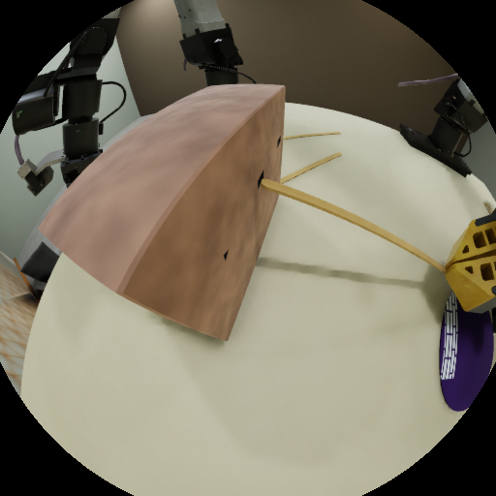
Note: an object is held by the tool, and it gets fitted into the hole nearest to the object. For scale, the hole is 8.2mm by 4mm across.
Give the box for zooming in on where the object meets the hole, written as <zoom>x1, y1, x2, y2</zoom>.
<zoom>220, 120, 360, 260</zoom>
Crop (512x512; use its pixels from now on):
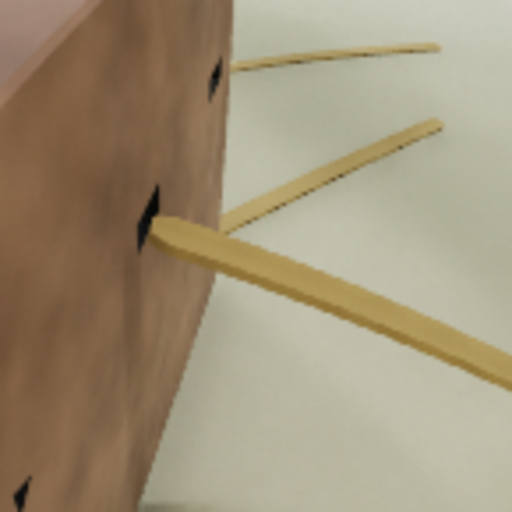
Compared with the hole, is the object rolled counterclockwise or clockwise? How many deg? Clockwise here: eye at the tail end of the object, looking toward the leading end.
Hard to tell from this view: somewhere between 17° clockwise and 15° counterclockwise. I'd look again from closer, or from another side.
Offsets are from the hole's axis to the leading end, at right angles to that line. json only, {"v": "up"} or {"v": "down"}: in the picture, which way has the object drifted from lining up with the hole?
{"v": "down"}
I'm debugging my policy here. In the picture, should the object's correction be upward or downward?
Upward
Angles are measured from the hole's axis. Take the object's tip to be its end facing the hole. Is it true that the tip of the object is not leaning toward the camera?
No
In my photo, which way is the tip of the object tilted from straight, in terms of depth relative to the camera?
Toward the camera
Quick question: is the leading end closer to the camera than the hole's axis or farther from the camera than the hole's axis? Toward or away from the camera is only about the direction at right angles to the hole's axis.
closer
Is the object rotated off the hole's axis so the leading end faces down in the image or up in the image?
up
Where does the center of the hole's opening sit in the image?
(149, 216)
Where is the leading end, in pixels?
(150, 228)
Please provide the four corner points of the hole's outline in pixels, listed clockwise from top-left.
(158, 183), (158, 210), (139, 251), (138, 224)
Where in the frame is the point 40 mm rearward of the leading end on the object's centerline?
(475, 356)
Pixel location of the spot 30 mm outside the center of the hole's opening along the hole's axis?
(406, 273)
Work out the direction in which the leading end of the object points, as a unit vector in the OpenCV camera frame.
[-0.95, -0.29, -0.07]
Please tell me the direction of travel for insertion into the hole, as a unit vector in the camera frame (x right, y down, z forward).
[-0.95, -0.24, 0.21]
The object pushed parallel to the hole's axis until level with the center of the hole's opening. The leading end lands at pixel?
(128, 224)
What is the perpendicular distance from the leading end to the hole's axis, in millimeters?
9 mm
